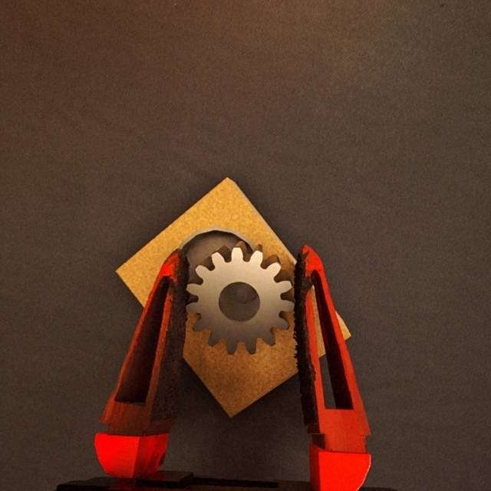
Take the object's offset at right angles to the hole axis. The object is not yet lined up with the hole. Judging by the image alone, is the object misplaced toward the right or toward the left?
Toward the right
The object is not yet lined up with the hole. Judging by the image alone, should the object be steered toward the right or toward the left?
Toward the left
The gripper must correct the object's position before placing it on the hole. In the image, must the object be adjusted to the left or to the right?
To the left
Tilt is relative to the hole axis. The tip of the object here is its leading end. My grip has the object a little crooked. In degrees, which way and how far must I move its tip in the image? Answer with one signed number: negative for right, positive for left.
-4°
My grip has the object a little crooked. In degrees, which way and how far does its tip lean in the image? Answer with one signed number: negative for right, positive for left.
4°
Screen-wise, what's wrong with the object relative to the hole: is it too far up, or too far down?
It's too far down on the screen.
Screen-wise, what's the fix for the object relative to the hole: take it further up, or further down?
Take it further up on the screen.
